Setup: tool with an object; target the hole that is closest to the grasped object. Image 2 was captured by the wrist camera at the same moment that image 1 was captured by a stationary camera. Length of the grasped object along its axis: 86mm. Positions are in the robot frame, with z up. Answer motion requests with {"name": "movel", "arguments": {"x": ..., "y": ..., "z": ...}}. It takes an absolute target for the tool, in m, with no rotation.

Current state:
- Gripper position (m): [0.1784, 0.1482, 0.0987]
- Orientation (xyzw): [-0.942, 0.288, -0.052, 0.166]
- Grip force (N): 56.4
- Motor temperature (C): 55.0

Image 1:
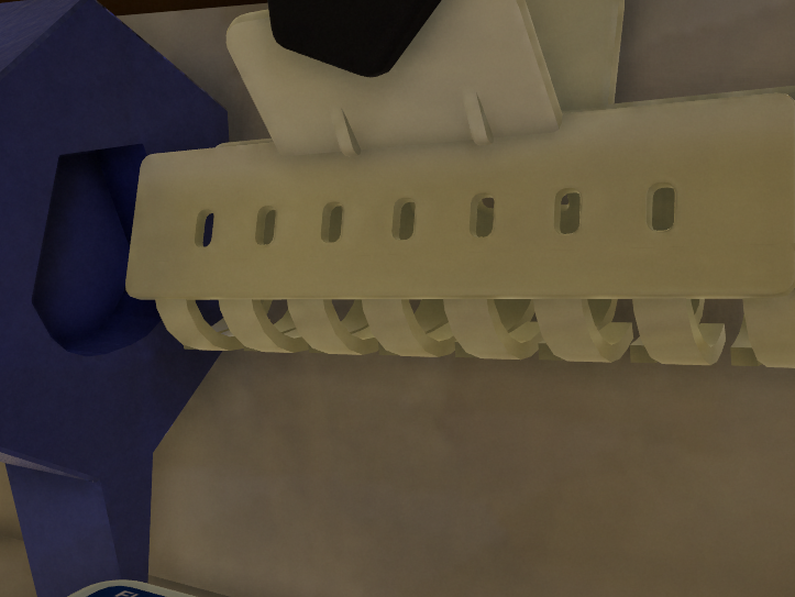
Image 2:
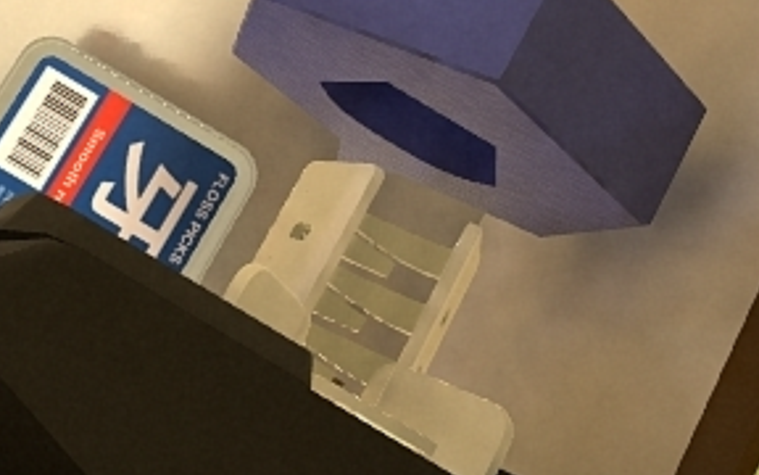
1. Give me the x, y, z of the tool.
[0.1784, 0.1482, 0.0987]
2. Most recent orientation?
[-0.942, 0.288, -0.052, 0.166]
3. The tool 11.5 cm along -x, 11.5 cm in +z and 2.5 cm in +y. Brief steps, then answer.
Now at [0.1784, 0.1482, 0.0987]
Move by [-0.1150, 0.0250, 0.1150]
x: 0.1784 - 0.1150 = 0.0634
y: 0.1482 + 0.0250 = 0.1732
z: 0.0987 + 0.1150 = 0.2137
Answer: {"name": "movel", "arguments": {"x": 0.0634, "y": 0.1732, "z": 0.2137}}
